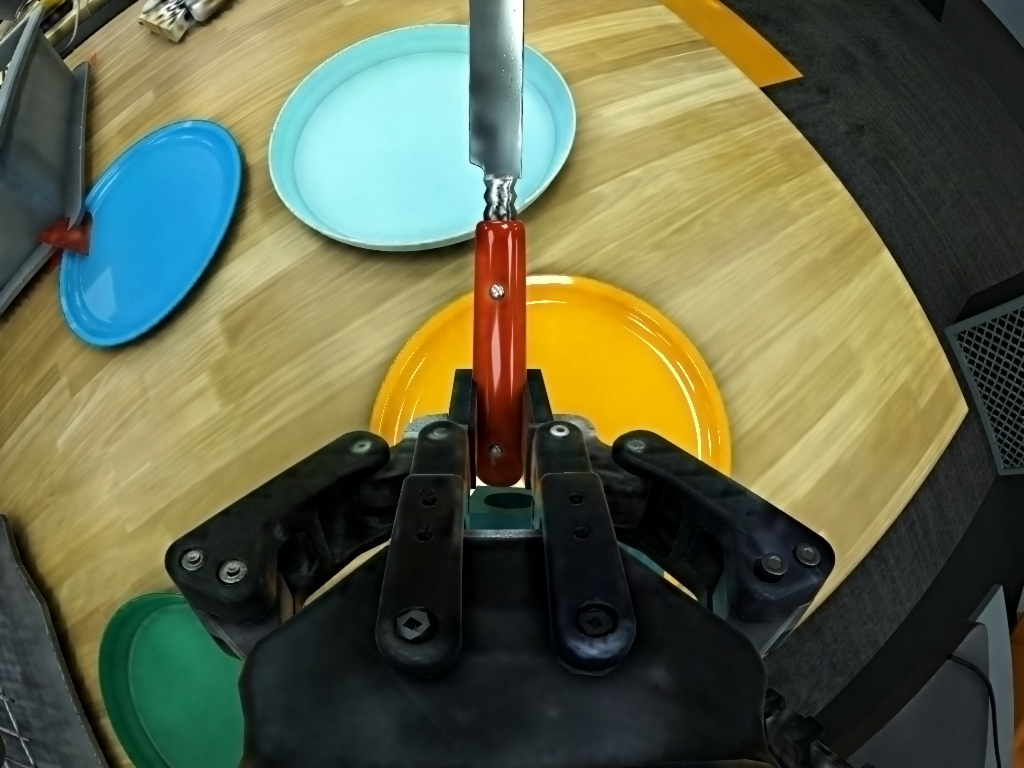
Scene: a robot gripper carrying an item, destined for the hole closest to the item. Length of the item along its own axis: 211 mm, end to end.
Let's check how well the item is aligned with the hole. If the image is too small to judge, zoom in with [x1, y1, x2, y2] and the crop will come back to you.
[360, 290, 630, 560]
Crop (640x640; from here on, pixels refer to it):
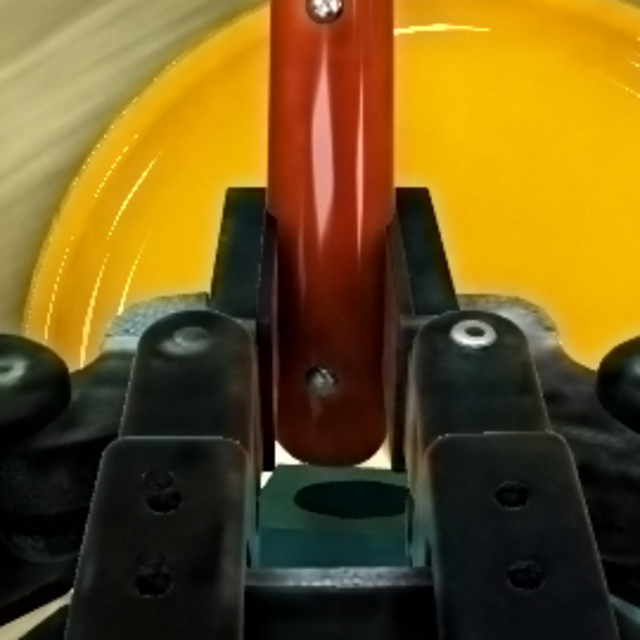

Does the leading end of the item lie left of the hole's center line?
Yes

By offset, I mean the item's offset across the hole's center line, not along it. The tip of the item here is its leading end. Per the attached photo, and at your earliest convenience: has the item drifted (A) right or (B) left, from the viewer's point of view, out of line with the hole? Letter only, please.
B

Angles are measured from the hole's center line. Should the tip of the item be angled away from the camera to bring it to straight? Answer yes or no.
no

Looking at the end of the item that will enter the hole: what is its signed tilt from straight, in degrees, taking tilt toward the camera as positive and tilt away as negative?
-13°

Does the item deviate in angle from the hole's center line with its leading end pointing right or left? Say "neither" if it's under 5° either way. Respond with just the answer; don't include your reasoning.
neither

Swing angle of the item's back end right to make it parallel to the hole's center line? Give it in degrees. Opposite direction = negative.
0
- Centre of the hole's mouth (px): [357, 498]
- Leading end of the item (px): [330, 460]
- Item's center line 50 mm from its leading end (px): [329, 127]
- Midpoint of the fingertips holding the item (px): [329, 248]
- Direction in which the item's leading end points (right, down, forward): [-0.01, 0.94, 0.35]
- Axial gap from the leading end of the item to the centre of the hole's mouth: 0.0060 m
